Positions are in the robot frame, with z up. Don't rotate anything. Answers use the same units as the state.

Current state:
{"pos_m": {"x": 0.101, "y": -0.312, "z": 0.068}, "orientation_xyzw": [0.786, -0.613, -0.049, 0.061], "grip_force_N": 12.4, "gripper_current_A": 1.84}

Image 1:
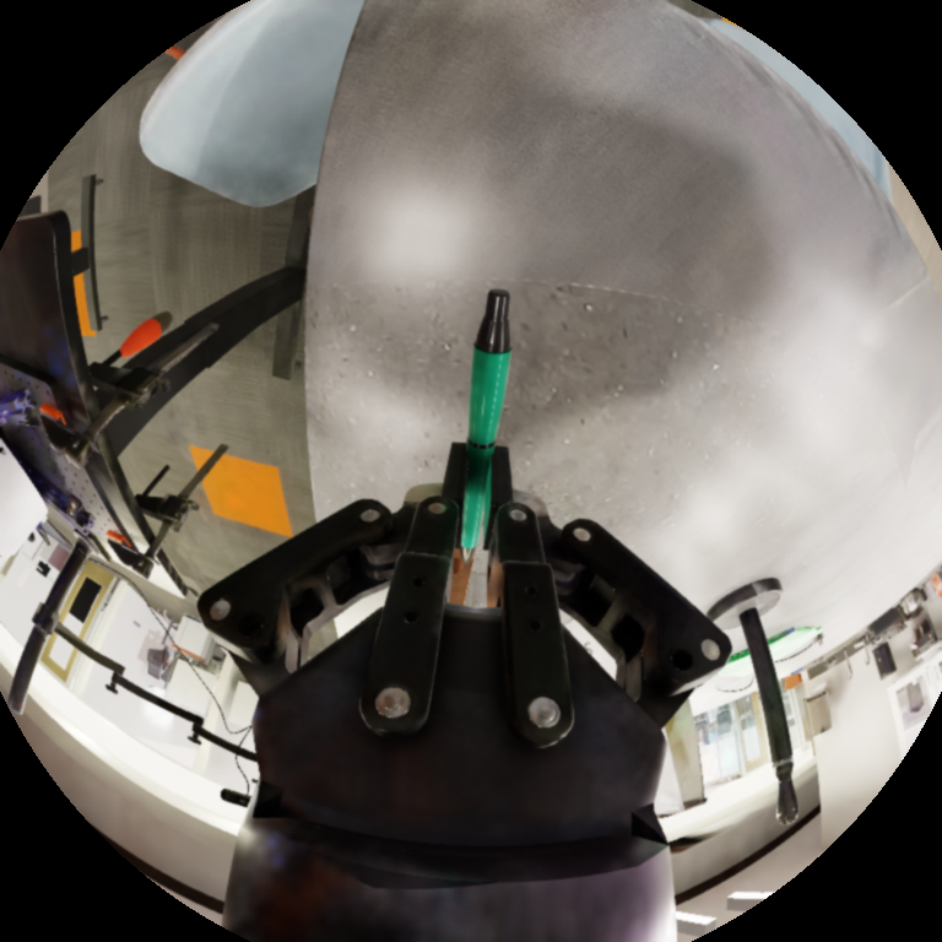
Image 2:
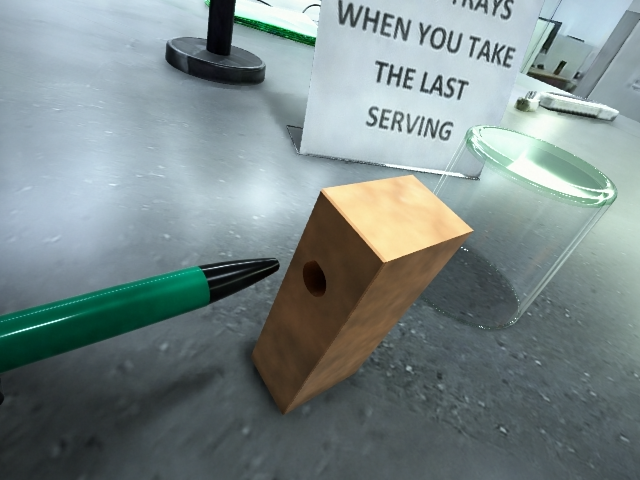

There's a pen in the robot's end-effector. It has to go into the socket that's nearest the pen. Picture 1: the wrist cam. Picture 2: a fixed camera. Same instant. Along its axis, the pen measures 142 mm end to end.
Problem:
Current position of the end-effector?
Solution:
{"x": 0.101, "y": -0.312, "z": 0.068}
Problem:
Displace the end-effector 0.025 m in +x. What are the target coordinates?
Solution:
{"x": 0.126, "y": -0.312, "z": 0.068}
